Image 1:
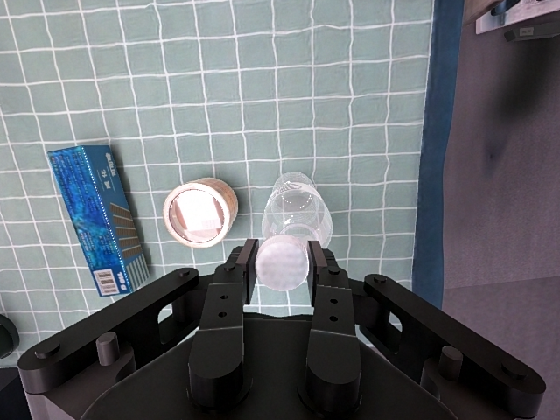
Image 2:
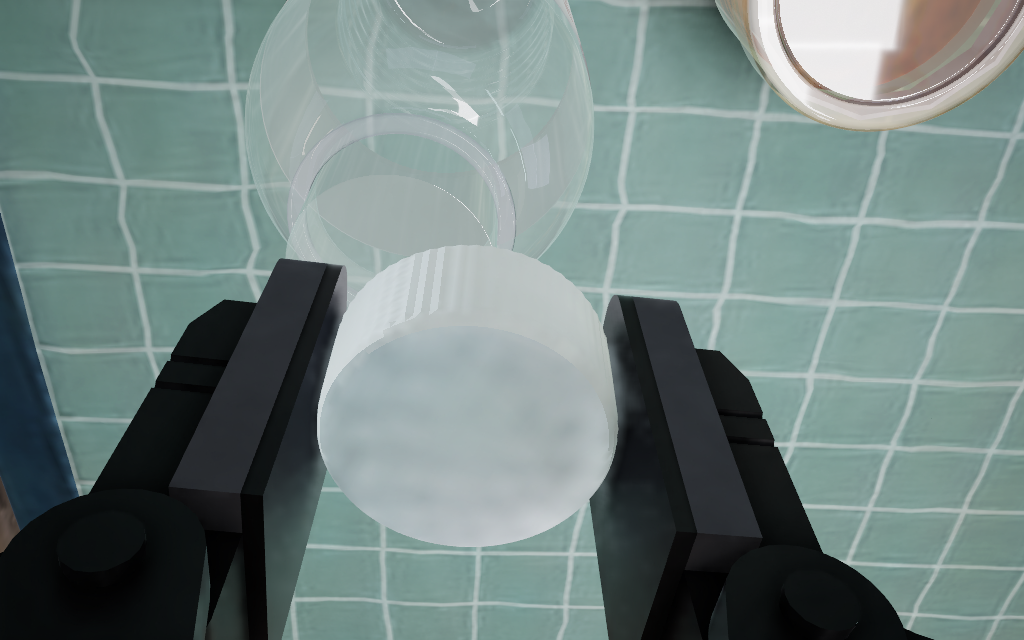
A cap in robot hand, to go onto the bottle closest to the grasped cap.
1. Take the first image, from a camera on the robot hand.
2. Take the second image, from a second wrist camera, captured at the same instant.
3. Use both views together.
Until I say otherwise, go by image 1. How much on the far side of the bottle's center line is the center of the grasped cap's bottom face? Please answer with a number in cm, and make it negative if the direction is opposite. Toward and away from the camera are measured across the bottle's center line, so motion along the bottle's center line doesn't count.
-0.3
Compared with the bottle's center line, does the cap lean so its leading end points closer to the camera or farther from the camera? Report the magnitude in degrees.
0 deg
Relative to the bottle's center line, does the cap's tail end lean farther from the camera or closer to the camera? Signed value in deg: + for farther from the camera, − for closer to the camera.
0
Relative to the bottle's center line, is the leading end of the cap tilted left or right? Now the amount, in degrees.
0 deg
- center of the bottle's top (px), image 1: (298, 252)
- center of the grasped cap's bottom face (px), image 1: (282, 257)
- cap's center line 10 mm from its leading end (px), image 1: (282, 265)
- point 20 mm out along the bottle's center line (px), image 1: (300, 266)
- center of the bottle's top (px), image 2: (391, 273)
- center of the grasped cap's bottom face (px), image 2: (472, 365)
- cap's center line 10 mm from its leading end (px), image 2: (468, 421)
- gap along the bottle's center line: 1.4 cm
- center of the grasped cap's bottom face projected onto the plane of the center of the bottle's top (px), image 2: (475, 299)
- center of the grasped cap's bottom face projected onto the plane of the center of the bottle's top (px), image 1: (282, 248)
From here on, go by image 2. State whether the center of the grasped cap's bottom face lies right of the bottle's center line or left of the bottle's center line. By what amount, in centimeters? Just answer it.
right, 1.1 cm
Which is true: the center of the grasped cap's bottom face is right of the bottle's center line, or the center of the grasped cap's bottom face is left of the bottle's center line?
right
